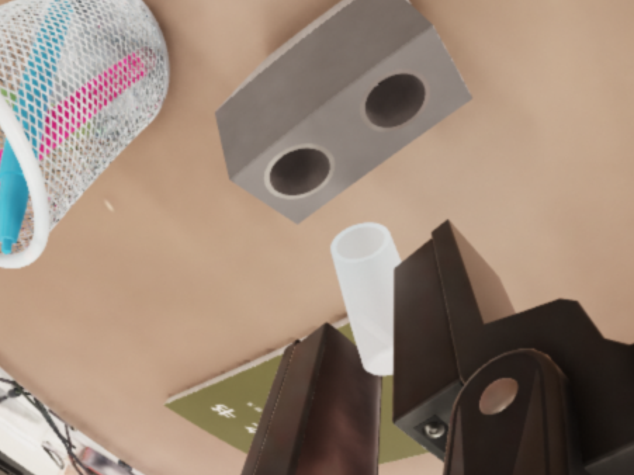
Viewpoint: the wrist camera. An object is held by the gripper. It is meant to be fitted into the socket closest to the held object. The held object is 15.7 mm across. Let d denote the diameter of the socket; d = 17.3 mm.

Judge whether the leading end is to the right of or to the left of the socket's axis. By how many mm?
right, 7.2 mm
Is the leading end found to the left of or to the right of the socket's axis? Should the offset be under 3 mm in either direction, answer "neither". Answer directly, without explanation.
right
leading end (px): (360, 243)
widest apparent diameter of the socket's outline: 63 px
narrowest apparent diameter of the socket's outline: 44 px
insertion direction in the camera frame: [-0.36, -0.73, 0.58]
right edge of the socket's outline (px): (329, 160)
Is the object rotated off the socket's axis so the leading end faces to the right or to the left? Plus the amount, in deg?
right, 5.3°
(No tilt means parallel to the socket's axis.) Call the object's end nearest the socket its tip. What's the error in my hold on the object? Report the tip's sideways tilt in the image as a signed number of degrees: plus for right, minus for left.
5.3°
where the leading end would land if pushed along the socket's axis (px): (328, 172)
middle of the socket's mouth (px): (300, 172)
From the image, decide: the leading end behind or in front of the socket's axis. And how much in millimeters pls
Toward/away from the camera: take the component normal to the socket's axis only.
behind, 4.5 mm
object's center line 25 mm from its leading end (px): (389, 330)
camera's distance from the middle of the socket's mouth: 12.8 cm
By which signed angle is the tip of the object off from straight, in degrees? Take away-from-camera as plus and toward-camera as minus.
+3.0°
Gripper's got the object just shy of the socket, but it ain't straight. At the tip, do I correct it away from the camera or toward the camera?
Toward
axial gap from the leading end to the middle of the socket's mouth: 26.4 mm
